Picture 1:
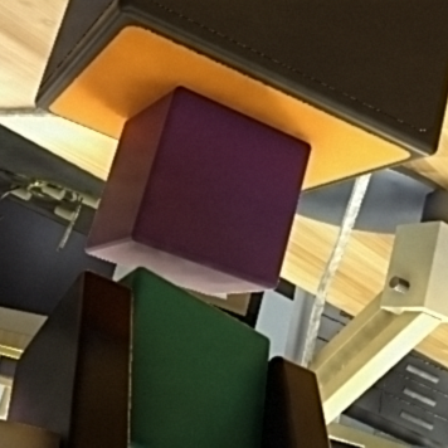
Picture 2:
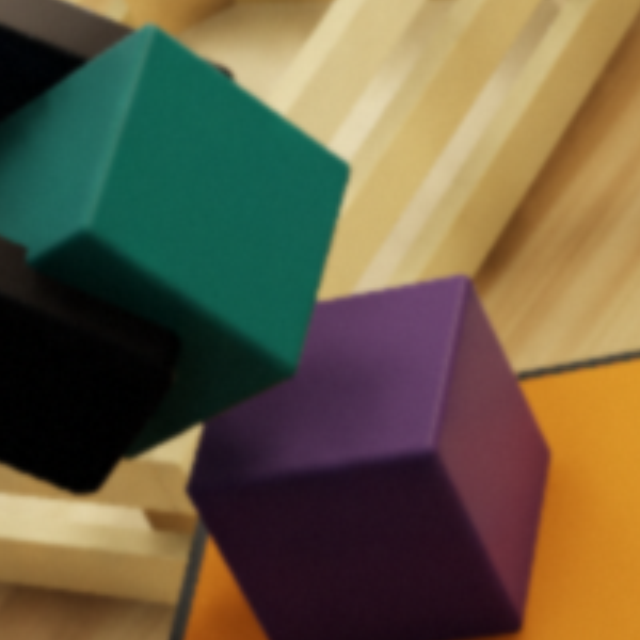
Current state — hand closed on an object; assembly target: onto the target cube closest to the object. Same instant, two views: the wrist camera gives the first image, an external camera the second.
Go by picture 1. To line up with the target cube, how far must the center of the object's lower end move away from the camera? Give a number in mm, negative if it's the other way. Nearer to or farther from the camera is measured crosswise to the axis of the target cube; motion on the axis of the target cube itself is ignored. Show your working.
Picture 1: leading end at [159, 331], target cube at [175, 271]
Picture 2: leading end at [241, 317], target cube at [325, 378]
Let g be the gap along the axis, d the offset away from picture 1's camera, and s the offset to the right in picture 1
s ≈ 0.1 mm
In picture 1 it looks 9.6 mm out along the axis: 0.99 g + 0.17 d = 9.6
In picture 2 it looks -4.4 mm across the axis (right is positive): 1.0 d + 0.1 s = -4.4
Solving: g = 10.5 mm, d = -4.4 mm
Answer: +4.4
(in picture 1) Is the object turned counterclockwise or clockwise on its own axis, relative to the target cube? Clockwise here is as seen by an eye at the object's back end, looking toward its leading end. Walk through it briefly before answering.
Across its leading end, its midline runs from [91, 295] to [220, 363]
Matched to the target cube, that would run from [85, 300] to [227, 359]
So it's rolled about 9° clockwise
Answer: clockwise
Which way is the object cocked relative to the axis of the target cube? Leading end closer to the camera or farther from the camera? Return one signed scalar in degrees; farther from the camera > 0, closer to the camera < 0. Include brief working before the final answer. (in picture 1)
If it were straight, the object would be seen about 85° from end-on
It's seen about 59° from end-on
Its back end leans 85 - 59 = 26° closer to the camera, so its leading end points farther from the camera
Answer: +26
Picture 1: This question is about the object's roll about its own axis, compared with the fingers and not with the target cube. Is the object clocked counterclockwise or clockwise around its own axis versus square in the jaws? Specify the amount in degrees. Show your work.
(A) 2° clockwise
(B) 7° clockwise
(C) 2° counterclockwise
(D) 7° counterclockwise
Across its leading end, its midline runs from [91, 295] to [220, 363]
Square in the fingers, that would run from [86, 299] to [226, 360]
So it's rolled about 7° clockwise
Answer: B
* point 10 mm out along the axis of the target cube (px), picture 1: [158, 330]
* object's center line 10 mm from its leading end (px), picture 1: [147, 389]
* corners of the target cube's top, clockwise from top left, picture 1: [81, 252], [131, 238], [279, 291], [210, 296]
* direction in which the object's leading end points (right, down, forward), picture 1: [0.10, -0.76, 0.64]
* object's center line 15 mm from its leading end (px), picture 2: [119, 233]
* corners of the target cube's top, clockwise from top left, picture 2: [227, 313], [470, 267], [433, 450], [179, 492]
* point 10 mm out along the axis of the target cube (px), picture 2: [287, 302]
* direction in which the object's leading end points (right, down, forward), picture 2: [0.80, 0.51, 0.32]
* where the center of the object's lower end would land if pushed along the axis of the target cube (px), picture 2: [282, 396]
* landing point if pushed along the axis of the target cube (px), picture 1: [177, 266]
